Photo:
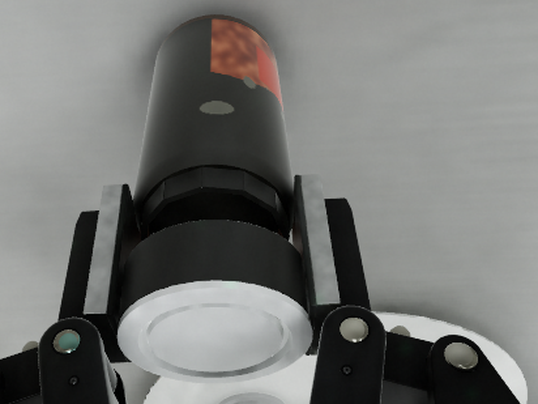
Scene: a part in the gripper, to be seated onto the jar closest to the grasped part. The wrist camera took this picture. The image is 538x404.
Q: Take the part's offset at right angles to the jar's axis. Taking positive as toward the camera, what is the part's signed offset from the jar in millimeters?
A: -1.8 mm
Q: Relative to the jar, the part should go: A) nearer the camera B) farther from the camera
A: A
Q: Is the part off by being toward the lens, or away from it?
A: Away from the lens, 1.8 mm.
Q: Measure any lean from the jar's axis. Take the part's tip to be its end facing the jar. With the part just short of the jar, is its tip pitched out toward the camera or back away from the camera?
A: Out toward the camera
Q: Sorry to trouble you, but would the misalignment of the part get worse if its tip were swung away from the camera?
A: No
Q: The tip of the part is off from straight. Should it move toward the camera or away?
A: away
